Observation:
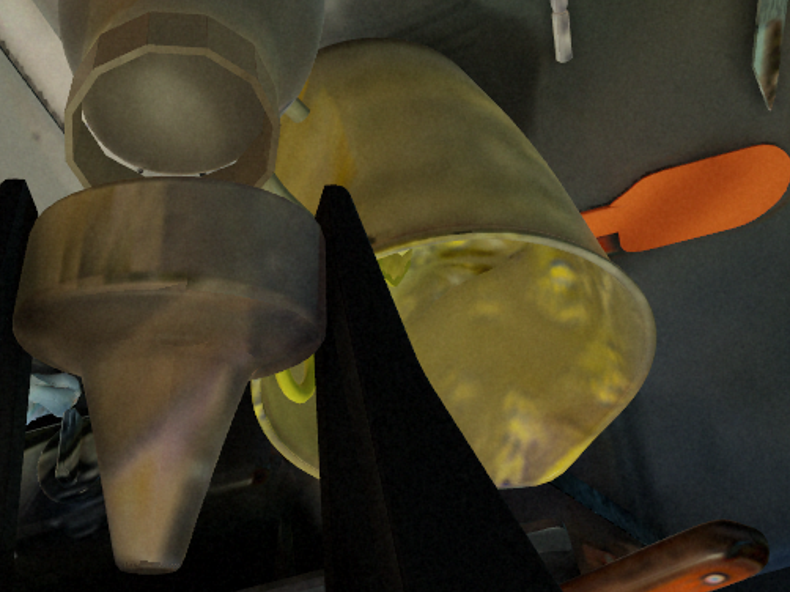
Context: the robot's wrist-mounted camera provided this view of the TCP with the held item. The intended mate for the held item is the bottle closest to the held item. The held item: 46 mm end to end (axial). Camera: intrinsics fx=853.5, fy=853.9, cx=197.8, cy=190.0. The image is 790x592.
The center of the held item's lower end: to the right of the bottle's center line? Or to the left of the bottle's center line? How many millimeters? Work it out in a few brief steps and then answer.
Leading end at (177, 241), bottle at (171, 142)
Gap along the axis ≈ 28.2 mm
Pushed straight on, it lands at (180, 142)
Its miss has a component of 8.7 px to the right
Scale that way ≈ 5.61 px/mm
Offset = 8.7 / 5.61 = 1.6 mm
Answer: Right, 1.6 mm
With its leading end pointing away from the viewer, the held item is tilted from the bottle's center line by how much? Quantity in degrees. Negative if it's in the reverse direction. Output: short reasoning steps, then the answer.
If it were straight, the held item would be seen about 39° from end-on
It's seen about 62° from end-on
Its rear end leans 62 - 39 = 23° away from the viewer, so its leading end points toward the viewer
Answer: -23
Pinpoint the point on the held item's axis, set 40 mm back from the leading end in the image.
(170, 520)
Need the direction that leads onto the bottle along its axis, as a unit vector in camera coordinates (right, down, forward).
[0.00, -0.58, 0.81]
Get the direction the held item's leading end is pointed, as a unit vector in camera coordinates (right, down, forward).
[0.01, -0.85, 0.52]
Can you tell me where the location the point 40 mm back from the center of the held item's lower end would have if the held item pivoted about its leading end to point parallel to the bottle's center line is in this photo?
(170, 464)
